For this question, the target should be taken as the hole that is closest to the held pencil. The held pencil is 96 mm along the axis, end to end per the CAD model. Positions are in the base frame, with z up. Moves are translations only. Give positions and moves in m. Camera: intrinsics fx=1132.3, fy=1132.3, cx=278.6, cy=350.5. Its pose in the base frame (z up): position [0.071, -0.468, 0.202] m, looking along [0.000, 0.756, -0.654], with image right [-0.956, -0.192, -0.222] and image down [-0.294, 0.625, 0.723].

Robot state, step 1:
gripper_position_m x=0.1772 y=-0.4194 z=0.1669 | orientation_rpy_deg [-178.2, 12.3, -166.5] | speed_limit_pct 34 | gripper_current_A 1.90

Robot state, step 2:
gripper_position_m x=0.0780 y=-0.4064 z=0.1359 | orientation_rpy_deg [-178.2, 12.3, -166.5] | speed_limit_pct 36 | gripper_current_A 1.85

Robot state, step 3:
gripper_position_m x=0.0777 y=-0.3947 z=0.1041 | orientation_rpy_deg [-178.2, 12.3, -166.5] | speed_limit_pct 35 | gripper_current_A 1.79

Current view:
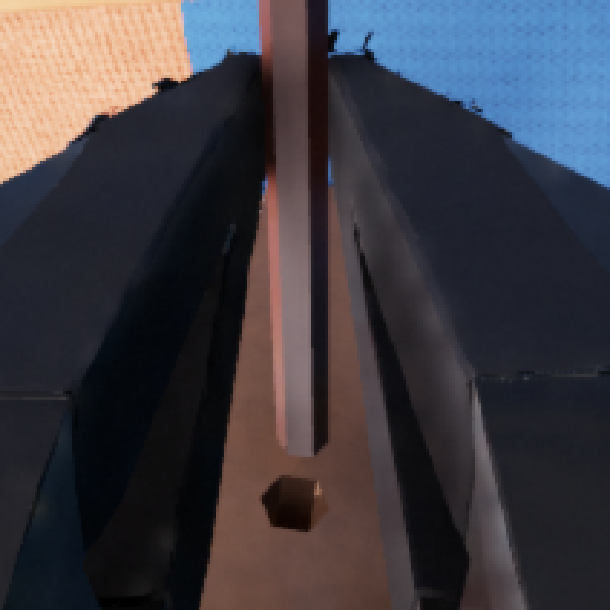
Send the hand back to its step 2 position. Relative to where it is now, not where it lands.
x=0.0003 y=-0.0117 z=0.0318
